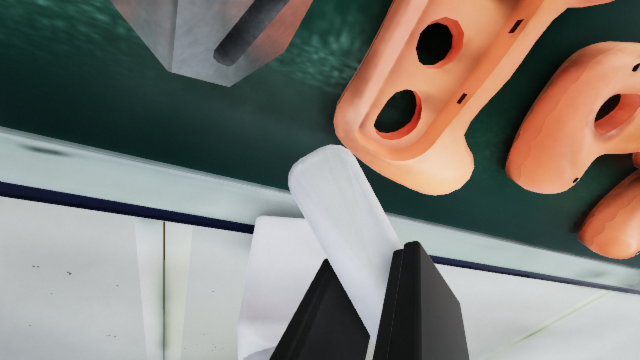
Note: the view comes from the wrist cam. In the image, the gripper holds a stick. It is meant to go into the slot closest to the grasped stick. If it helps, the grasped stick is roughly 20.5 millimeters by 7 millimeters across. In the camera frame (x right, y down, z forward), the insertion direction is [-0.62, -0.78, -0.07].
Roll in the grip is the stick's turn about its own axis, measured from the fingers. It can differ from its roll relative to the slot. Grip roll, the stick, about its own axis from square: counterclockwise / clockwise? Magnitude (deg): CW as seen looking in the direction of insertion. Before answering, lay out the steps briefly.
Across its leading end, its midline runs from (288, 165) to (333, 140)
Square in the fingers, that would run from (293, 163) to (329, 141)
So it's rolled about 22° clockwise
Answer: clockwise, 22°

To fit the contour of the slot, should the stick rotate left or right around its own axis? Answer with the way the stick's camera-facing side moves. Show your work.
Across its leading end, its midline runs from (288, 165) to (333, 140)
Matched to the slot, that would run from (288, 165) to (332, 140)
So it's rolled about 2° right
Answer: left

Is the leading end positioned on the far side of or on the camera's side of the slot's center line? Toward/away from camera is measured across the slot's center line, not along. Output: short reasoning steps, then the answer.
Leading end at (310, 153), slot at (252, 24)
Gap along the axis ≈ 27.5 mm
Pushed straight in, it lands at (246, 72)
Its miss has a component of 30.9 px away from the camera
Scale that way ≈ 2.37 px/mm
Offset = 30.9 / 2.37 = 13.0 mm
Answer: far side

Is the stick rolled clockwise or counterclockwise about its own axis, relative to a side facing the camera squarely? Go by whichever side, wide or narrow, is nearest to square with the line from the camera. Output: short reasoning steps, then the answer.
Across its leading end, its midline runs from (288, 165) to (333, 140)
Square to the camera, that would run from (286, 166) to (333, 140)
So it's rolled about 14° counterclockwise
Answer: counterclockwise

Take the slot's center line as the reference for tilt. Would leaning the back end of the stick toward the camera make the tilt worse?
Yes

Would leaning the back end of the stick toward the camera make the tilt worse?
Yes

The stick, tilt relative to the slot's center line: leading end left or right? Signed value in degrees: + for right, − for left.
10

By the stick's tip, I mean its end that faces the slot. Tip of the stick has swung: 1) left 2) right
2

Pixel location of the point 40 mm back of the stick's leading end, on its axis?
(376, 275)

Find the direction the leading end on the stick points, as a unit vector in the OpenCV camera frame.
[-0.48, -0.88, -0.06]
